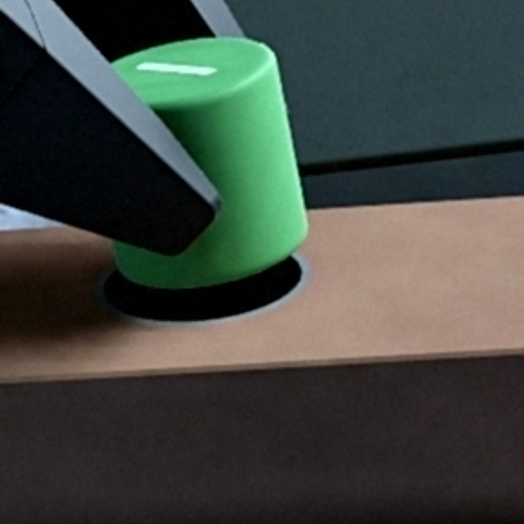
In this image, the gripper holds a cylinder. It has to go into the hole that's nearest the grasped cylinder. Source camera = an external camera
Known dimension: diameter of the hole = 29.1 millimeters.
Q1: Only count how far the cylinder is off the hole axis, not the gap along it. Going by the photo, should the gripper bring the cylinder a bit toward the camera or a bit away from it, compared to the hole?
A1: A bit toward the camera, 2.3 mm.
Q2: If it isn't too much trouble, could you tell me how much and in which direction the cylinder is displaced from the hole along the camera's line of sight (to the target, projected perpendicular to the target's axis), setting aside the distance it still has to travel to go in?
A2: 2.3 mm away from the camera
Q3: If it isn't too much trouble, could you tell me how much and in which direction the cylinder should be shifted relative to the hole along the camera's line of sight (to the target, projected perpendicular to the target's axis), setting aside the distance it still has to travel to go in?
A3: 2.3 mm toward the camera
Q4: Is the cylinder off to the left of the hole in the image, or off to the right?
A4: It's off to the right.
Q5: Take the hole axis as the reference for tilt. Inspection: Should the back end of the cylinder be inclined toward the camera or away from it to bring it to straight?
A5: The back end should be inclined 1.7° toward the camera.
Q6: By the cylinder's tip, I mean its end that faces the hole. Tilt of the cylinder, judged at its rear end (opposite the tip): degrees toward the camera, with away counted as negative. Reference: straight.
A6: -1.7°
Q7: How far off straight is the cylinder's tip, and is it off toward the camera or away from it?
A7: 1.7°, toward the camera
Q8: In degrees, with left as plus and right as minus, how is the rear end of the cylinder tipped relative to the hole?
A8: +5.2°
